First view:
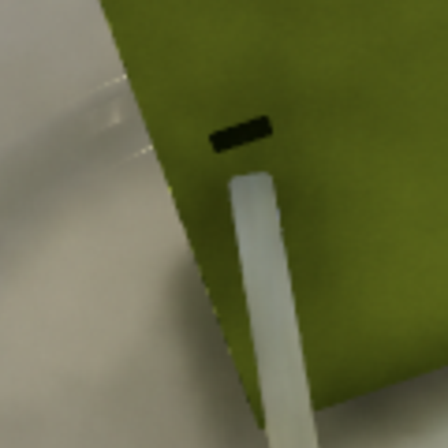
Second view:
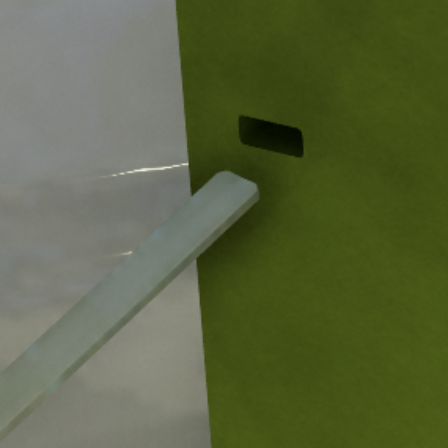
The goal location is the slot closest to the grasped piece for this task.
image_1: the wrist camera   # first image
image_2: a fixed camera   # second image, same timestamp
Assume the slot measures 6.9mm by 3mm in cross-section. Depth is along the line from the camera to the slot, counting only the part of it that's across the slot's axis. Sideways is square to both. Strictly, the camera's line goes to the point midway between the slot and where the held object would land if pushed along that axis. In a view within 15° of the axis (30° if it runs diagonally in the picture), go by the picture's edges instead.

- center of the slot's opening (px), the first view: (241, 134)
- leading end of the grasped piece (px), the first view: (249, 177)
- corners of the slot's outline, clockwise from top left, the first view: (207, 134), (267, 114), (274, 134), (214, 154)
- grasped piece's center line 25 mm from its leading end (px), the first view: (279, 374)
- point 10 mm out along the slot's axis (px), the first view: (260, 190)
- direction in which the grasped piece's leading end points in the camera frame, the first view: [-0.09, -0.73, 0.68]
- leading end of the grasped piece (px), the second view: (242, 182)
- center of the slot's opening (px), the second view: (270, 136)
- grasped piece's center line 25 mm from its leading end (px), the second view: (58, 350)
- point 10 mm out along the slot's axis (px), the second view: (208, 182)
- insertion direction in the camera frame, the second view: [0.51, -0.41, 0.76]
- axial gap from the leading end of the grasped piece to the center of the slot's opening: 4 mm
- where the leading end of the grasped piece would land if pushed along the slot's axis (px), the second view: (267, 163)
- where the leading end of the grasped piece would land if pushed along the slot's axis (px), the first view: (242, 155)
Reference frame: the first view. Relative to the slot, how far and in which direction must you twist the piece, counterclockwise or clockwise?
Twist it 6° counterclockwise.
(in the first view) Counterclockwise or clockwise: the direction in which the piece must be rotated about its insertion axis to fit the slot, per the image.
counterclockwise
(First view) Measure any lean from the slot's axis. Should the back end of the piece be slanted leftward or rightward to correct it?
It should be slanted rightward.
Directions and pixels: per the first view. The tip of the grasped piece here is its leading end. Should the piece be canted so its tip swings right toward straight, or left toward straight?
Left
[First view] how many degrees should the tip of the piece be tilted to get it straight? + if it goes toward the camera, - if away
-14°
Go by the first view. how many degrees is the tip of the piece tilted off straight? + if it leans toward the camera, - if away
+14°
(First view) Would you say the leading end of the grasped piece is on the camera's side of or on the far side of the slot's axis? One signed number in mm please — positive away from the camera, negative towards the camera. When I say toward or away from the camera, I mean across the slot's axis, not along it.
3
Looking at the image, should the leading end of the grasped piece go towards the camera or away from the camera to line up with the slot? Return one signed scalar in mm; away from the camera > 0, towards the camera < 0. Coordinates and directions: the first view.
-3
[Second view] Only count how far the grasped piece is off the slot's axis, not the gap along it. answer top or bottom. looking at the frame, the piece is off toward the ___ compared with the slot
bottom
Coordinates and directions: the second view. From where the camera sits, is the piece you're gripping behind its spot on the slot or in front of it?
Behind
